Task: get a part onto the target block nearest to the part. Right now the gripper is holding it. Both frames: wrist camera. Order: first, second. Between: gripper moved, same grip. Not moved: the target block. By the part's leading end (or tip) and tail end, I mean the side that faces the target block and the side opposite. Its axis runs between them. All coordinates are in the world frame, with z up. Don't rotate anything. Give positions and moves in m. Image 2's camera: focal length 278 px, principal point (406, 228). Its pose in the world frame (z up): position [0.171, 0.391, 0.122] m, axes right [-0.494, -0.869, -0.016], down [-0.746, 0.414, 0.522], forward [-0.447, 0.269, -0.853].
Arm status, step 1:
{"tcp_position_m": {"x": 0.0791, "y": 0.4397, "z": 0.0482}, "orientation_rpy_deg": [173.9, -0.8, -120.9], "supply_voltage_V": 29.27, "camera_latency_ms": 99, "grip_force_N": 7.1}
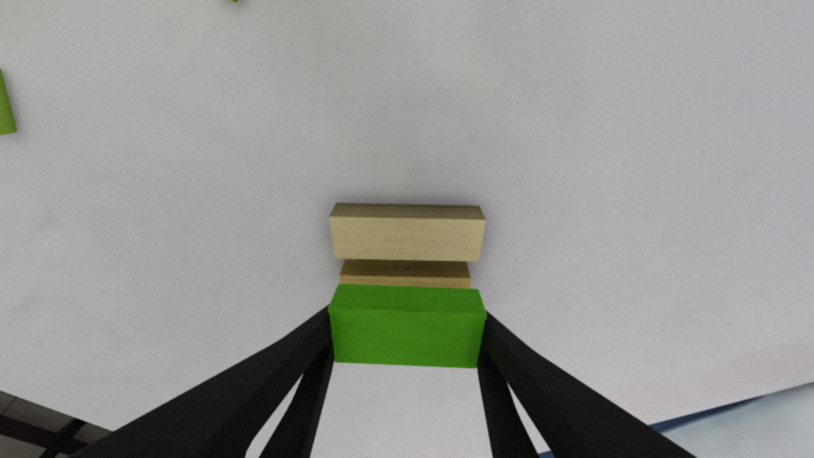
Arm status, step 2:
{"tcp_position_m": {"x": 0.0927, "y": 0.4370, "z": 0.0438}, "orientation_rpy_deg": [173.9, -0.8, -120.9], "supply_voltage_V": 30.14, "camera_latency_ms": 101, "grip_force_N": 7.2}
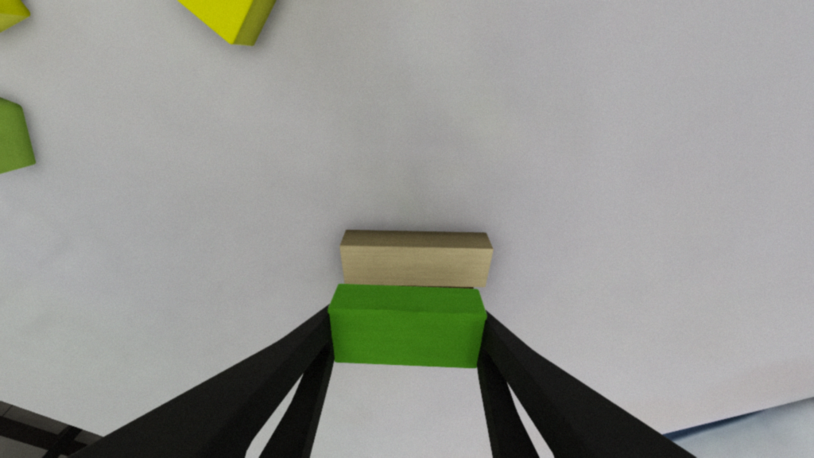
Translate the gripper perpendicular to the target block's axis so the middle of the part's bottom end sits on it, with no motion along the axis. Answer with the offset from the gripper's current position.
{"x": 0.0007, "y": -0.0047, "z": 0.0000}

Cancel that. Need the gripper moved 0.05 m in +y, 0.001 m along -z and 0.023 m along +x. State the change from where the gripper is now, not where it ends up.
{"x": 0.0230, "y": 0.0500, "z": -0.0010}
